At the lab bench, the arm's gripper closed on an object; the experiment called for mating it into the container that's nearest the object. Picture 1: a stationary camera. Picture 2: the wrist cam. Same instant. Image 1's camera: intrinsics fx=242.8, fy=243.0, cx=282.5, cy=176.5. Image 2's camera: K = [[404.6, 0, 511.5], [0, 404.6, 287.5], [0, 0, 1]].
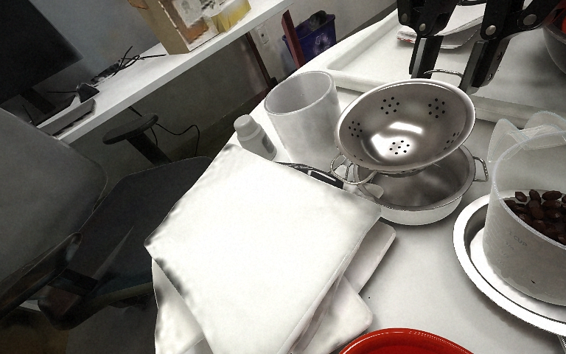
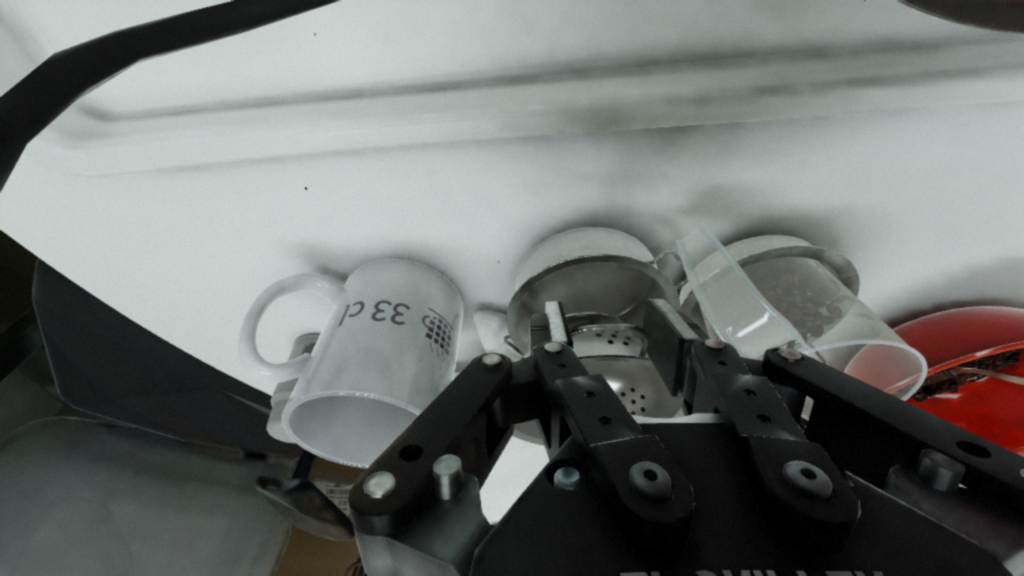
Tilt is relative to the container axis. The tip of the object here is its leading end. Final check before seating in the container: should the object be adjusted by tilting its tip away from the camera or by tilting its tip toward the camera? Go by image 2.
It should be adjusted by tilting its tip 6° away from the camera.
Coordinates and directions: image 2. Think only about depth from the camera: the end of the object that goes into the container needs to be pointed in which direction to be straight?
Away from the camera
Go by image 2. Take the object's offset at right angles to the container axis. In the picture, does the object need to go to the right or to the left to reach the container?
It needs to go to the right.
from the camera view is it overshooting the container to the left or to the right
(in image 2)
to the left
